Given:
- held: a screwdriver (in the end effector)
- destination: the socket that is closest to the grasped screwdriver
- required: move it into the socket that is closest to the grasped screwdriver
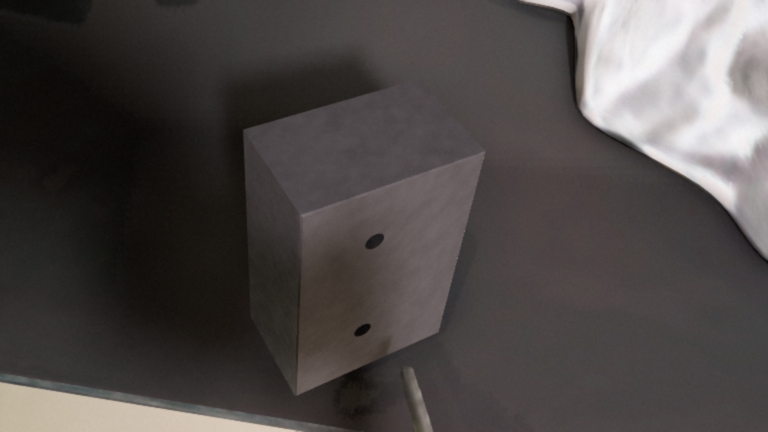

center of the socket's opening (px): (362, 330)
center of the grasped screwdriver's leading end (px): (405, 369)
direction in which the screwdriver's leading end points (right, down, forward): [-0.18, -0.51, 0.84]
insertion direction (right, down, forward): [-0.50, -0.67, 0.55]

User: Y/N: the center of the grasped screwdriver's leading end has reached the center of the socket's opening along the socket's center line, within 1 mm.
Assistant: no
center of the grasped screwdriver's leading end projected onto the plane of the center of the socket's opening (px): (374, 323)

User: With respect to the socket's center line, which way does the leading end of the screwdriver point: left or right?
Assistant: right

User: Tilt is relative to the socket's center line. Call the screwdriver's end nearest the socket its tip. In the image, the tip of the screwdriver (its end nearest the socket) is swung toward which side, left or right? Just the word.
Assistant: right

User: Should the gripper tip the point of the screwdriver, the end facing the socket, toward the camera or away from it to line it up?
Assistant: Toward the camera

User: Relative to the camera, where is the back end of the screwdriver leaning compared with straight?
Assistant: Toward the camera
